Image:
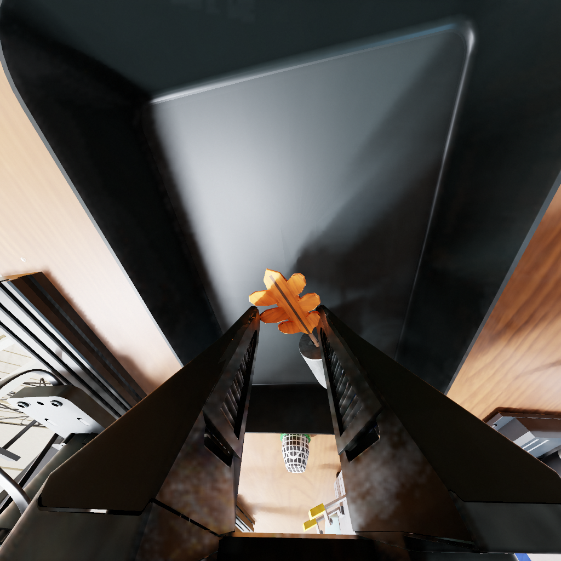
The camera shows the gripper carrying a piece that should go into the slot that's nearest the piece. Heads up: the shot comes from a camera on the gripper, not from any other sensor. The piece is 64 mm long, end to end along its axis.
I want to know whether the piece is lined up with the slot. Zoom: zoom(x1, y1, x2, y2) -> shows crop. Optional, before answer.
zoom(240, 280, 350, 390)
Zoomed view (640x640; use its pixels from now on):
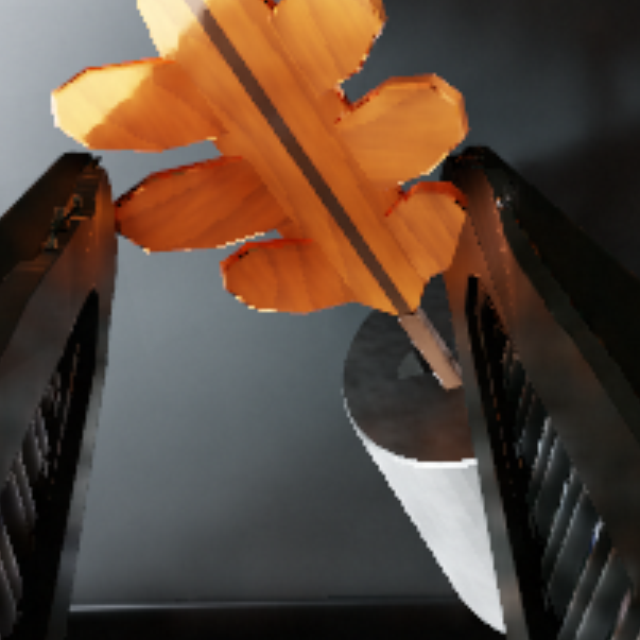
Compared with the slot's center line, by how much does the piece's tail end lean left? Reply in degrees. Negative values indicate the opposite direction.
4
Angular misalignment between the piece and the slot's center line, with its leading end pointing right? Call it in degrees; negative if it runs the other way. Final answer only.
4
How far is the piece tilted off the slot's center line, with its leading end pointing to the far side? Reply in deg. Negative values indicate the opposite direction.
2
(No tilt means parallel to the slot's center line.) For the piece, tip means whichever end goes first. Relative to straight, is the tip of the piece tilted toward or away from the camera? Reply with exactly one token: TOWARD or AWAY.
AWAY
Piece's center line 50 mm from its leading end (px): (236, 59)
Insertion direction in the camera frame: [0.45, 0.81, 0.38]
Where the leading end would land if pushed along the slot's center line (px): (457, 385)
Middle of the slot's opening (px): (454, 352)
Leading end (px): (454, 381)
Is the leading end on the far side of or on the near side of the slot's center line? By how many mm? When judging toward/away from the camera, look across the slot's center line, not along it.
Near side, 5 mm
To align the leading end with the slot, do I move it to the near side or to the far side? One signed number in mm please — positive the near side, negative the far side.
-5
